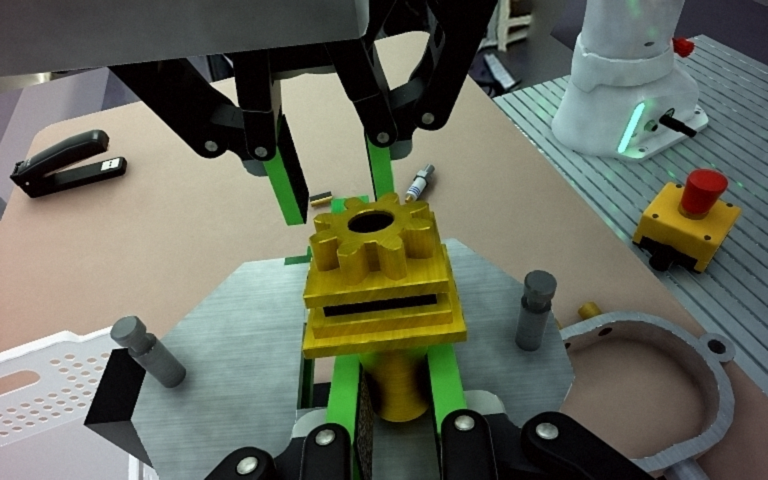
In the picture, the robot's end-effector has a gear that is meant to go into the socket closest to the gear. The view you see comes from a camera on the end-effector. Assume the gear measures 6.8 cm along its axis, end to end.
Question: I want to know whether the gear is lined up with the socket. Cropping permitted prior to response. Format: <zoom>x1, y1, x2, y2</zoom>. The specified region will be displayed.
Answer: <zoom>180, 70, 590, 480</zoom>
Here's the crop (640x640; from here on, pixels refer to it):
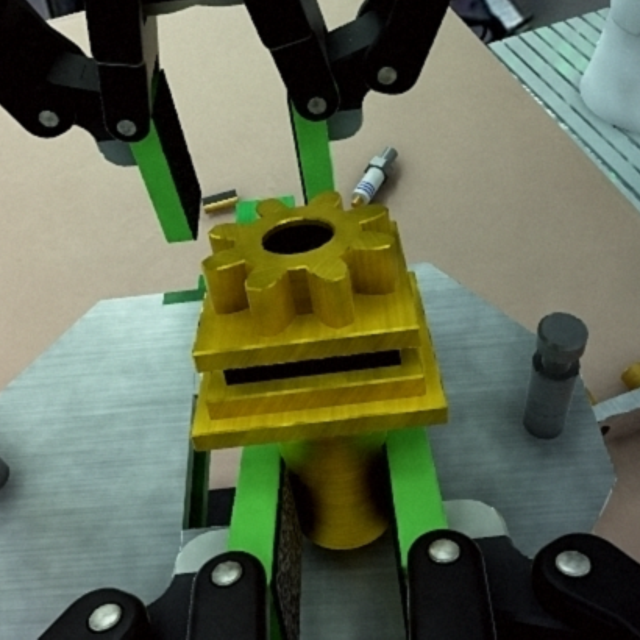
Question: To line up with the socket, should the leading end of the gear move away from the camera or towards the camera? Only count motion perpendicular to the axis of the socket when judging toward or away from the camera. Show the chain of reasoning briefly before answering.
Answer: Leading end at (345, 507), socket at (260, 450)
Gap along the axis ≈ 9.4 mm
Pushed straight in, it lands at (348, 524)
Its miss has a component of 98.7 px towards the camera
Scale that way ≈ 3.92 px/mm
Offset = 98.7 / 3.92 = 25.2 mm
=> Away
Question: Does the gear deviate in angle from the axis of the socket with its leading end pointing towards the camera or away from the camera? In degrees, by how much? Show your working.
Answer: Leading end at (345, 507)
50 mm back along its center line: (312, 320)
If it were straight, that would be at (317, 380)
The difference has a component of 66.0 px away from the camera
At about 4.66 px/mm, that's 66.0 / 4.66 = 14.2 mm
Its top leans asin(14.2 / 50) = 16° that way, so its leading end points towards the camera
=> 16 deg towards
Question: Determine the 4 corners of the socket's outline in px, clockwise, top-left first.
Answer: (193, 394), (329, 380), (338, 514), (182, 529)
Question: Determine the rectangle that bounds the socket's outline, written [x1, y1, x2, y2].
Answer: [182, 380, 338, 529]
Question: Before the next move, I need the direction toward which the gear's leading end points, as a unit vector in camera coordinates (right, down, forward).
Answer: [0.14, 0.85, 0.51]
